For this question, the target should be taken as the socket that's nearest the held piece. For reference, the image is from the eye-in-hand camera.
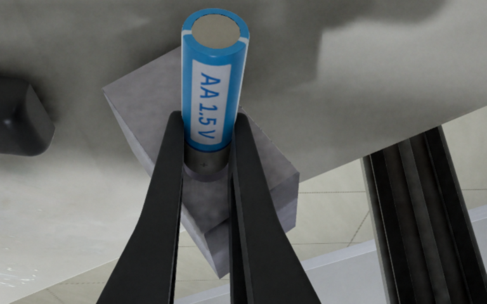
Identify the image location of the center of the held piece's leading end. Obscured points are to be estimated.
[205, 156]

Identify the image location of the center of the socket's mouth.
[208, 159]

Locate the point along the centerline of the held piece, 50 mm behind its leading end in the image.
[215, 30]

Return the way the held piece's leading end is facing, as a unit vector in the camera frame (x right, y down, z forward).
[-0.11, 0.53, 0.84]

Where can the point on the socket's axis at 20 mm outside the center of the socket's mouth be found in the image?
[199, 121]

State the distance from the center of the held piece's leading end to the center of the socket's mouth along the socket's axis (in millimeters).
5 mm

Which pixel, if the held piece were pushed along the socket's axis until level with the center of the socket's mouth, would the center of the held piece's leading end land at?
[207, 165]

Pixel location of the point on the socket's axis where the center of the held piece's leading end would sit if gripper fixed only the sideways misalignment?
[206, 151]

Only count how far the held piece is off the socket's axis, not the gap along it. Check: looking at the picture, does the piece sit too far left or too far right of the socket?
Too far left

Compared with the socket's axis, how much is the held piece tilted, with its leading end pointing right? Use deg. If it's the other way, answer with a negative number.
-10

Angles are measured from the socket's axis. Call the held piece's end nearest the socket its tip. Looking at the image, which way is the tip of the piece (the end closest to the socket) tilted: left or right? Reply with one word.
left

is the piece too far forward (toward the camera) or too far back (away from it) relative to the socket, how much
too far forward, 2 mm
